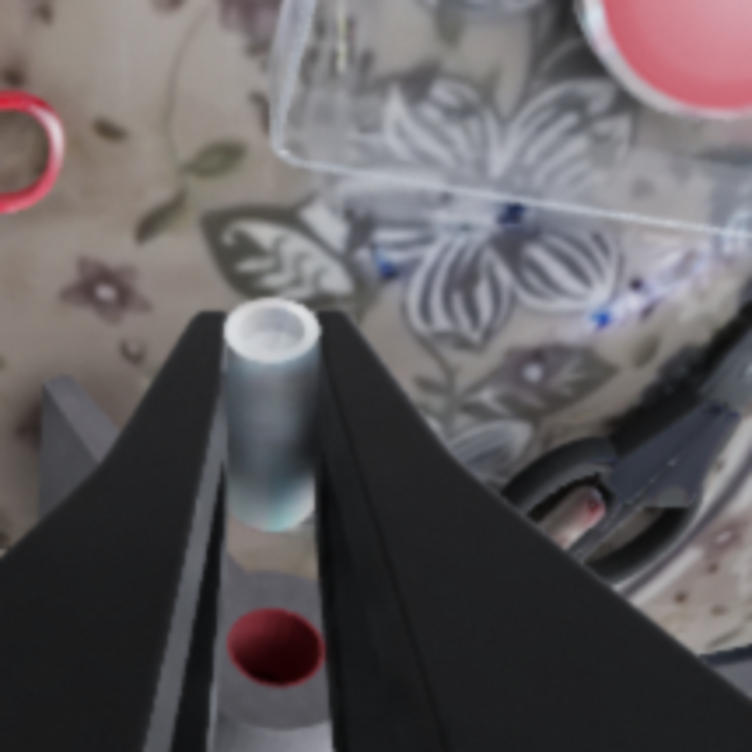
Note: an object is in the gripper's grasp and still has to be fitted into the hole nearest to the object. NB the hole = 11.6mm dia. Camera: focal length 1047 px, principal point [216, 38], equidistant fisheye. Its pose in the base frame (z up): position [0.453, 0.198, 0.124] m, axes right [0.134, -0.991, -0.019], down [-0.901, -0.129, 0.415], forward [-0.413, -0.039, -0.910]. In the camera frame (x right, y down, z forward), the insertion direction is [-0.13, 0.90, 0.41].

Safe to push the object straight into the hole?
No. Tilt the object's rear end 8° to the right and 5° away from the viewer, pivoting on its leading end. Move the object 5.8 mm to the right and 3.8 mm toward the viewer. Then push it straight in.
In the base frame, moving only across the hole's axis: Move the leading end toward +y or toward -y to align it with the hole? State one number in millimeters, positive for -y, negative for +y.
4.7
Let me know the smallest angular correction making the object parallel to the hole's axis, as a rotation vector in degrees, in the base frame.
[0, 3, -9]
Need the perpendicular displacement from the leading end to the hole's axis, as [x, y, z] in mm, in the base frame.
[0.0, -4.7, 5.1]
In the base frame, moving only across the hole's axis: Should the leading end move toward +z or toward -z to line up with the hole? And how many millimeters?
+z, 5.1 mm
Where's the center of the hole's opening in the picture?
[276, 646]
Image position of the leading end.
[269, 501]
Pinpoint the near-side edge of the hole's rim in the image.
[265, 682]
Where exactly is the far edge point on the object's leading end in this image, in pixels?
[280, 467]
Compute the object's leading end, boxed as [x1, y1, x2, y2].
[223, 466, 316, 538]
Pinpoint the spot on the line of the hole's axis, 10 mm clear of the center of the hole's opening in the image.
[290, 605]
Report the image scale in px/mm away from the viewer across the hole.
6.2
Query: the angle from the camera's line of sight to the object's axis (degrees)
37°
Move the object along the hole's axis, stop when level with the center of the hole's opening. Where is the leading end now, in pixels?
[239, 612]
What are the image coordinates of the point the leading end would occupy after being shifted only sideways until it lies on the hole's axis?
[312, 538]
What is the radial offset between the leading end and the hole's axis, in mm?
7.0 mm
